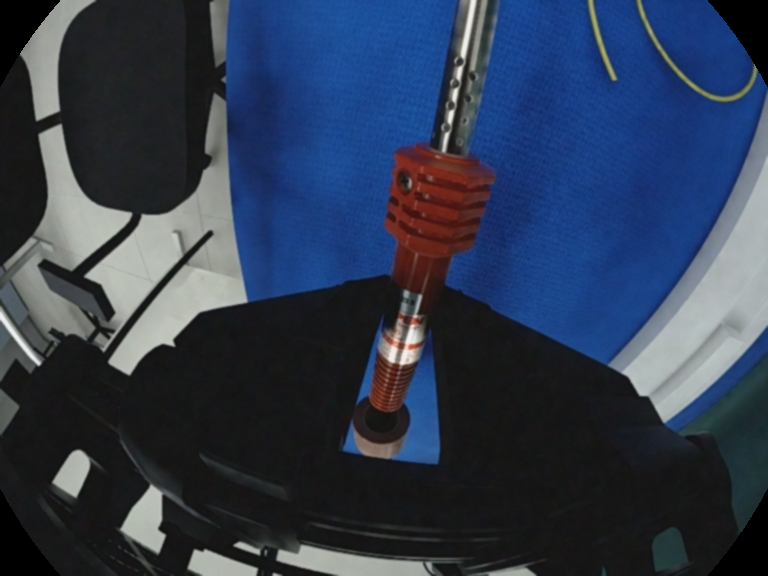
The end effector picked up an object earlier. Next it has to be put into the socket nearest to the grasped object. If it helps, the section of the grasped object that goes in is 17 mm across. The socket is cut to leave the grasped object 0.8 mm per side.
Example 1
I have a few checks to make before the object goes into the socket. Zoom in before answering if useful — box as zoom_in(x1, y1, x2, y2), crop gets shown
zoom_in(330, 320, 510, 500)
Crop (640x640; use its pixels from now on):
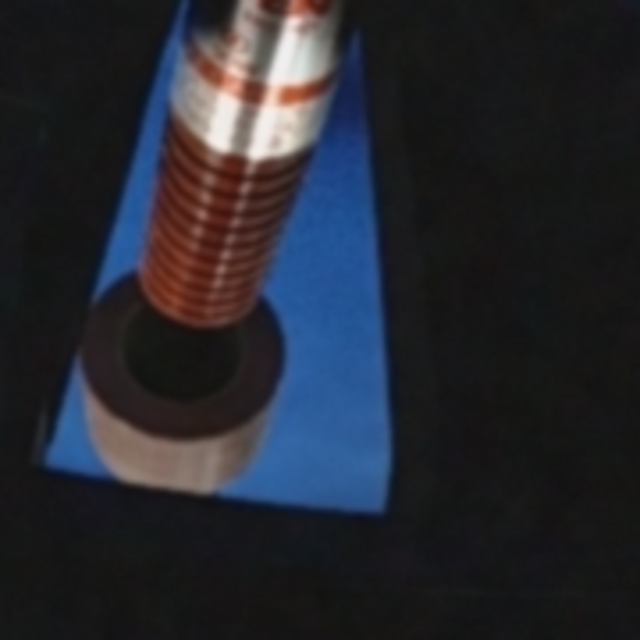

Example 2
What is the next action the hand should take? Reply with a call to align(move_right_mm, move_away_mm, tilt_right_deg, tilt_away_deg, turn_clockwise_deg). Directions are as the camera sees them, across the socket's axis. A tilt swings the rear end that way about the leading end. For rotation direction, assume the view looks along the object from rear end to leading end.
align(-1.9, 0.1, -5, -2, 0)

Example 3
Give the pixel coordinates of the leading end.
[201, 275]

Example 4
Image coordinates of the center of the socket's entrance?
[182, 346]

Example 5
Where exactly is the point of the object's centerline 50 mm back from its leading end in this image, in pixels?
[269, 25]

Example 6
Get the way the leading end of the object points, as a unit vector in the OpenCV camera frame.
[-0.13, 0.77, 0.62]

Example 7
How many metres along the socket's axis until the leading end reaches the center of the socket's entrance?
0.0242 m

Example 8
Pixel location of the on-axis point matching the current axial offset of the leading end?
[187, 273]

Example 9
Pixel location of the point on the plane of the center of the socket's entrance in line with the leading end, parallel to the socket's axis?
[194, 347]

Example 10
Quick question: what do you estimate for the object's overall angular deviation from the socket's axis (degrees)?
6°
